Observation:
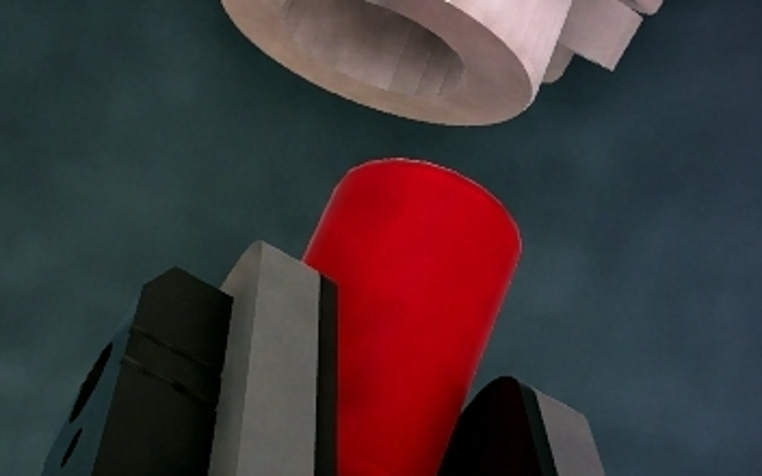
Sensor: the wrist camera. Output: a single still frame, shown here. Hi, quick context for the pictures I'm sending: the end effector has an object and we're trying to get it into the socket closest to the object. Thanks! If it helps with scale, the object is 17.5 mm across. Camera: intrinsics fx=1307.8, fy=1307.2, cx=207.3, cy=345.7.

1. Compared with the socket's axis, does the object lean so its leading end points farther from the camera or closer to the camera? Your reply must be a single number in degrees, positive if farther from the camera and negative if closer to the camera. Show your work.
If it were straight, the object would be seen about 74° from end-on
It's seen about 58° from end-on
Its back end leans 74 - 58 = 16° closer to the camera, so its leading end points farther from the camera
=> 16

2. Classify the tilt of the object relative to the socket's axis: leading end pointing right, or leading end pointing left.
right

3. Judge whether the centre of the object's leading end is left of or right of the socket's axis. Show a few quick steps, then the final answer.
Leading end at (430, 214), socket at (372, 47)
Gap along the axis ≈ 13.3 mm
Pushed straight in, it lands at (481, 84)
Its miss has a component of 115.2 px right
Scale that way ≈ 10.84 px/mm
Offset = 115.2 / 10.84 = 10.6 mm
=> right

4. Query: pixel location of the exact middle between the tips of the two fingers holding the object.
(353, 458)

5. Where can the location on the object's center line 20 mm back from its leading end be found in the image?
(351, 401)

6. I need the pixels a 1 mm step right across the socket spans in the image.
10.7

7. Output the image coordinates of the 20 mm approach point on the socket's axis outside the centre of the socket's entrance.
(293, 241)

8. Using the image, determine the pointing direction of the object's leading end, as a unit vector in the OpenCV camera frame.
[0.40, -0.83, 0.39]

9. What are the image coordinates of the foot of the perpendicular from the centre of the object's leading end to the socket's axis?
(320, 175)
